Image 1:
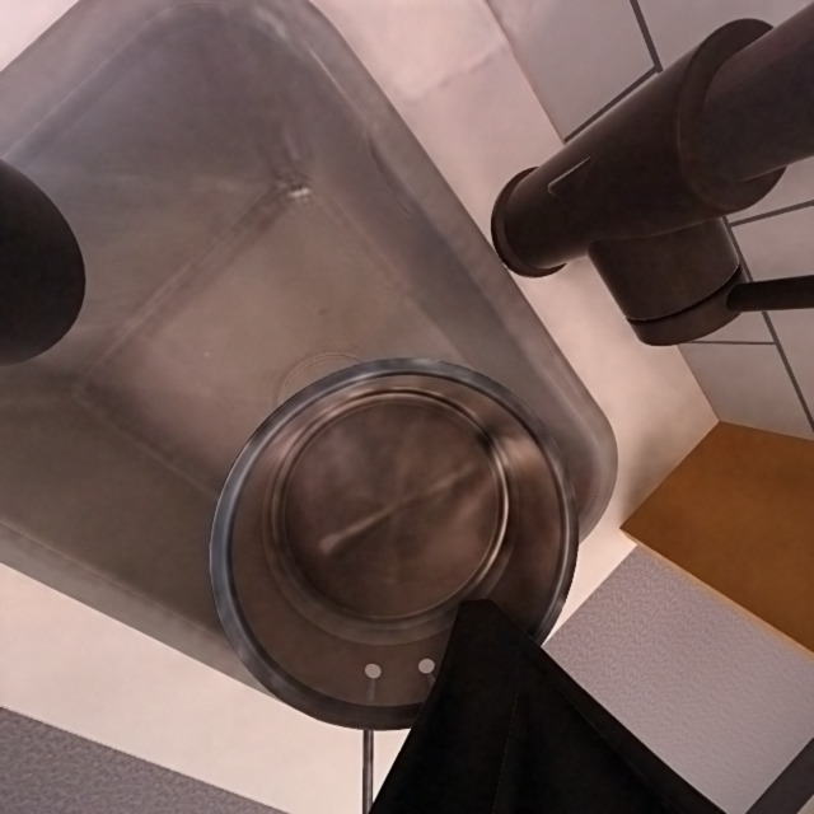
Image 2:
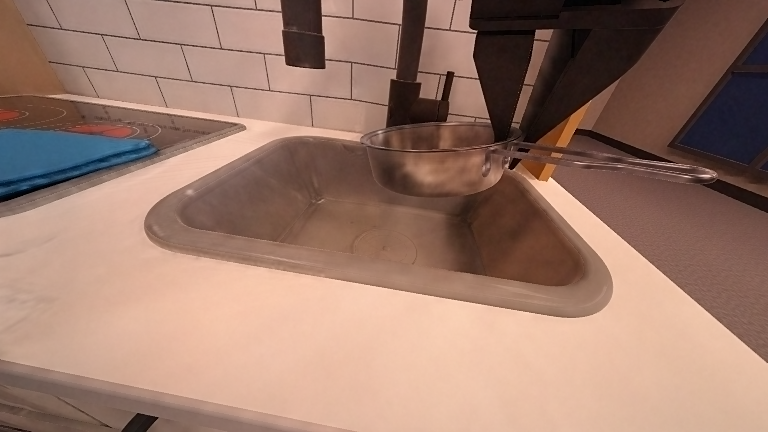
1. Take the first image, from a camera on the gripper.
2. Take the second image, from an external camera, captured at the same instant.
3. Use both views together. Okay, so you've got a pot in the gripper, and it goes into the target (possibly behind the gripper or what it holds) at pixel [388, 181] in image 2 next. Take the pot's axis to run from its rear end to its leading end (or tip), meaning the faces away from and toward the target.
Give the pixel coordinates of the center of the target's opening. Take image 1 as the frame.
(326, 444)

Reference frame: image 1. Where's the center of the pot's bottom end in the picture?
(396, 509)

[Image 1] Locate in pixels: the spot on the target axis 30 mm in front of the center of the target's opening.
(328, 479)

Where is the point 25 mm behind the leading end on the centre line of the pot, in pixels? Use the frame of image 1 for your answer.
(408, 538)

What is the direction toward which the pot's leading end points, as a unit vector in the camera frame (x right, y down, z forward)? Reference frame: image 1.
[-0.17, -0.02, 0.99]

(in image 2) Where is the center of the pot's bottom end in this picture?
(434, 175)

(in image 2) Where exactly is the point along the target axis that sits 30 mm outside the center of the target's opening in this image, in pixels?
(392, 141)

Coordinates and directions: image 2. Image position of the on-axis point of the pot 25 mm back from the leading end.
(435, 139)

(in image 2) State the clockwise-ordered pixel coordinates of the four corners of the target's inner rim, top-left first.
(137, 219), (293, 134), (506, 163), (624, 299)

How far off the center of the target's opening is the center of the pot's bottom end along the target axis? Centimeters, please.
0.99 cm

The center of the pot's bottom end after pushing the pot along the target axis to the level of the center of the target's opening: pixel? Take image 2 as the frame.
(431, 187)

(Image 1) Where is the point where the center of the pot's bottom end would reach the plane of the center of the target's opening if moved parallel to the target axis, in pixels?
(390, 497)

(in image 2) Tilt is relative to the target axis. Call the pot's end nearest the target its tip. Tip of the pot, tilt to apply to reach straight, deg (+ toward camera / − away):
-3.8°

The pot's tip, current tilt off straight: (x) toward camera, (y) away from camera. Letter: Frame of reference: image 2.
x

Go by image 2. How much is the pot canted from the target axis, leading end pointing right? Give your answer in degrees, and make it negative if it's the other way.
10.8

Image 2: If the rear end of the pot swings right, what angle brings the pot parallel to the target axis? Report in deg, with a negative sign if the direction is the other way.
10.8

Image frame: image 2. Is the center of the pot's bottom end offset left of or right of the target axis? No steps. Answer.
Right
